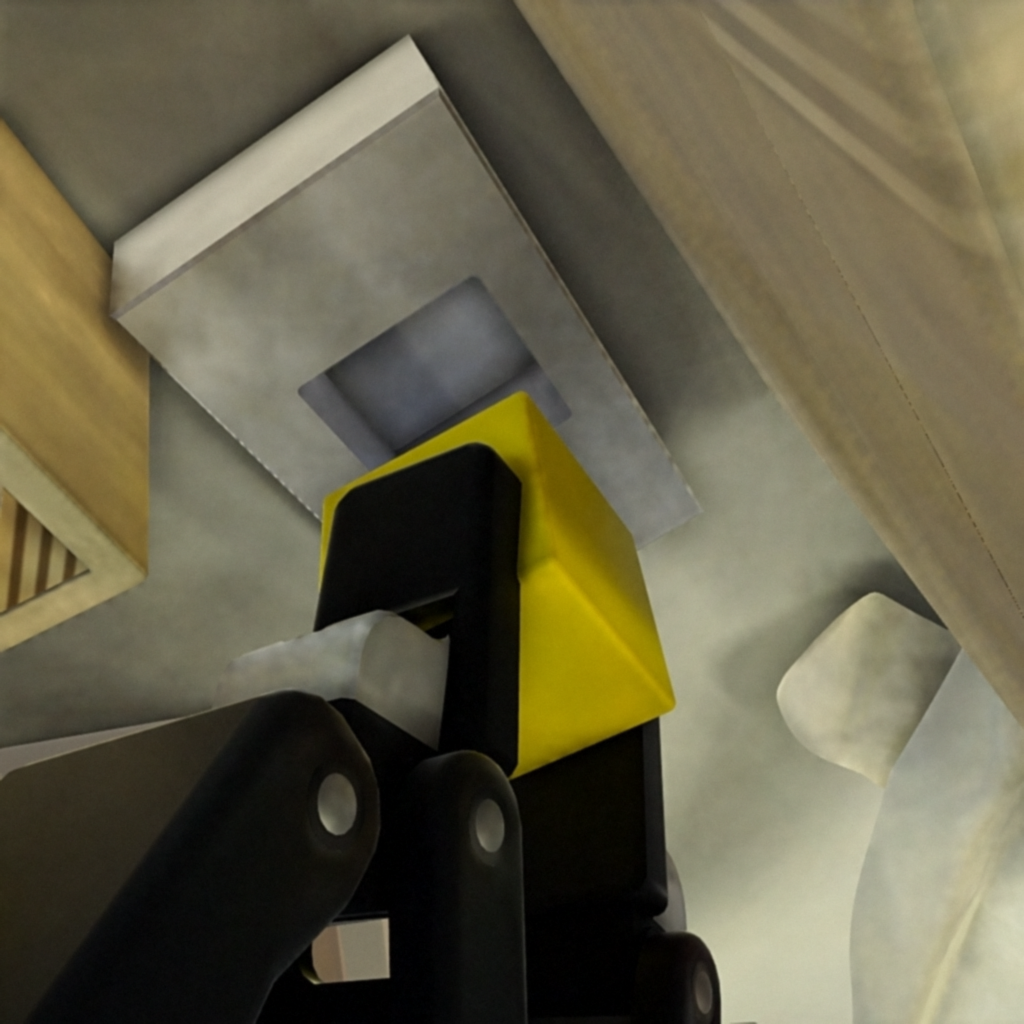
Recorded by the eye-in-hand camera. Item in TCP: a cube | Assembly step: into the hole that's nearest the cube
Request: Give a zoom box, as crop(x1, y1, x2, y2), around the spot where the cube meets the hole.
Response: crop(120, 190, 680, 750)
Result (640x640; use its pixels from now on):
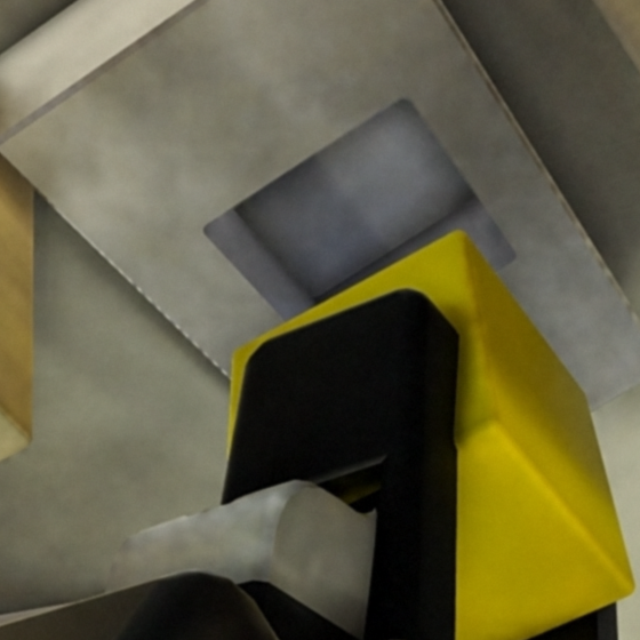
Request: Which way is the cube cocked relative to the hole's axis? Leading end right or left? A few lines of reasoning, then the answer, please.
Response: Leading end at (414, 372)
10 mm back along its center line: (421, 432)
If it were straight, that would be at (434, 429)
The difference has a component of 13.6 px left
At about 9.14 px/mm, that's 13.6 / 9.14 = 1.5 mm
Its rear end leans asin(1.5 / 10) = 9° that way, so its leading end points right
Answer: Right
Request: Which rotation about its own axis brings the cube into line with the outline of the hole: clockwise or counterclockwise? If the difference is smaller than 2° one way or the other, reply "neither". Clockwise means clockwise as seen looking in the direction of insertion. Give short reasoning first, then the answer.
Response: Across its leading end, its midline runs from (307, 427) to (528, 313)
Matched to the hole, that would run from (305, 425) to (530, 315)
So it's rolled about 1° counterclockwise
Answer: neither
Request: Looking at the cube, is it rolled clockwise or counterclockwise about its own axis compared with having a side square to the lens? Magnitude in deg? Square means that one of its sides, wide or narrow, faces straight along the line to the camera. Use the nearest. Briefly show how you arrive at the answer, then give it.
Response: Across its leading end, its midline runs from (307, 427) to (528, 313)
Square to the camera, that would run from (284, 386) to (544, 357)
So it's rolled about 27° counterclockwise
Answer: Counterclockwise, 27°
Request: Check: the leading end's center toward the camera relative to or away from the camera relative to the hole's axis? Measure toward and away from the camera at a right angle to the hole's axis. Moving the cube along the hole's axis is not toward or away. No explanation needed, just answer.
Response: Toward
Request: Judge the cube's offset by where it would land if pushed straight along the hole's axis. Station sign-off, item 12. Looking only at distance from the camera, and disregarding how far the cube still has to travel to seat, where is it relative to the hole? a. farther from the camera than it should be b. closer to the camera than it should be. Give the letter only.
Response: b
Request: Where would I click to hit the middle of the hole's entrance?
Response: (366, 243)
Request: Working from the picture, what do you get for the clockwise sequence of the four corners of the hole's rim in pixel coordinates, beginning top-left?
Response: (199, 228), (405, 93), (519, 257), (333, 372)
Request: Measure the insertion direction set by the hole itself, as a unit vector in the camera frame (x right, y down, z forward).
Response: [-0.24, -0.63, 0.74]
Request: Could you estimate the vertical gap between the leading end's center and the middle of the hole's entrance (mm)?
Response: 29.8 mm
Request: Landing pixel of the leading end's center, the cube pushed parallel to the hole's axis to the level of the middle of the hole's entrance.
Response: (365, 231)
